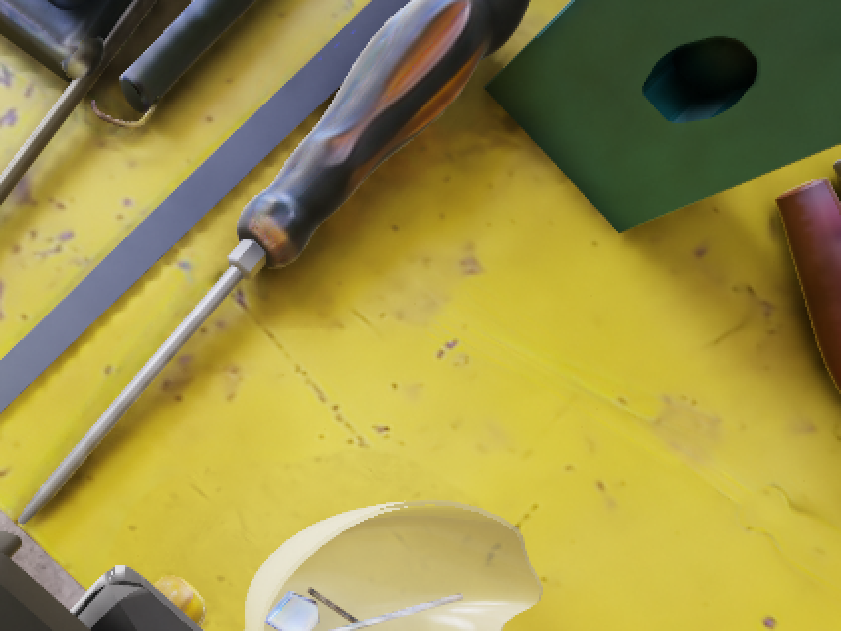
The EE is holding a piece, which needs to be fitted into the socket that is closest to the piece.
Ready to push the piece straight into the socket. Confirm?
Not yet. Tilt the piece's tail end 4 degrees up in the image, pivoting on its leading end. Move the piece 4.8 mm up in the image. Then guide it straight in.
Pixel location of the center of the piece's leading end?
(191, 588)
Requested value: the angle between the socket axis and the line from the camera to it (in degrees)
39 degrees
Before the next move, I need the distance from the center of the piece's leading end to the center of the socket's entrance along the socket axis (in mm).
201.2 mm
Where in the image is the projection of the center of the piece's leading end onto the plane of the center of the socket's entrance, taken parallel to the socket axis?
(711, 92)
